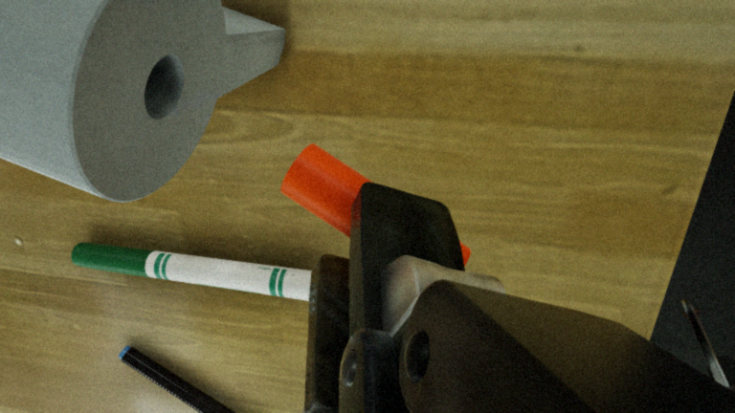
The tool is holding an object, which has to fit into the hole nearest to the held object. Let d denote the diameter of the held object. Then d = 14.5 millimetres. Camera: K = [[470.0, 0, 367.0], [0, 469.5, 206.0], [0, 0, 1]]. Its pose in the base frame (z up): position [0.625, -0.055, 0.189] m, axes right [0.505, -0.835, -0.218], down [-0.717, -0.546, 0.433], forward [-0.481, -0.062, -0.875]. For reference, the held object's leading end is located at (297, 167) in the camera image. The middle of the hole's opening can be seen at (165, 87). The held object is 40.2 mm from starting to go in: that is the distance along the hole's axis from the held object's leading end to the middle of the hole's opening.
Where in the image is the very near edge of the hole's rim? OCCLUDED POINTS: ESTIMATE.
(147, 79)
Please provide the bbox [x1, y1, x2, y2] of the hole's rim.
[144, 54, 184, 119]
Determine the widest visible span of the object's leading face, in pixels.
59 px
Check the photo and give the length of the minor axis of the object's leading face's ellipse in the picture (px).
13 px
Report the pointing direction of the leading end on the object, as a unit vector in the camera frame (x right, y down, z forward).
[-0.83, -0.55, 0.05]
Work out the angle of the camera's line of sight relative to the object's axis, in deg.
77.3°
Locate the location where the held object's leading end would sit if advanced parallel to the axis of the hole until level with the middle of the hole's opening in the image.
(149, 112)
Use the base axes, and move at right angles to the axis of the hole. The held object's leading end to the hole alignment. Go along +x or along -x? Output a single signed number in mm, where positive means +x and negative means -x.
4.9
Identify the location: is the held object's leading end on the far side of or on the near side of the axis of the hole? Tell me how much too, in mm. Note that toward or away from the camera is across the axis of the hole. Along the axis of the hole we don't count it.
near side, 3.3 mm
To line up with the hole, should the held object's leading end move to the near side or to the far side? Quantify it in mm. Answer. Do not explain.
far side, 3.3 mm
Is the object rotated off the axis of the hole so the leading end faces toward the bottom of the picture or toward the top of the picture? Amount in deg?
up, 12.6°
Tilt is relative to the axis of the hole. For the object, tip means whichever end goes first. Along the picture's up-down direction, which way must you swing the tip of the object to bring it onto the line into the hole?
Downward
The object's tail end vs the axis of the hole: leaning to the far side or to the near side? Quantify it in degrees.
near side, 0.6°
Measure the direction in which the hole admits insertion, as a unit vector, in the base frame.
[-0.25, 0.97, 0.00]
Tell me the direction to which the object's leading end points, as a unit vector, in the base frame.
[-0.05, 0.99, -0.10]
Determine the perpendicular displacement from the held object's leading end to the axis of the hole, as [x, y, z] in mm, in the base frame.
[4.9, 1.3, -6.1]
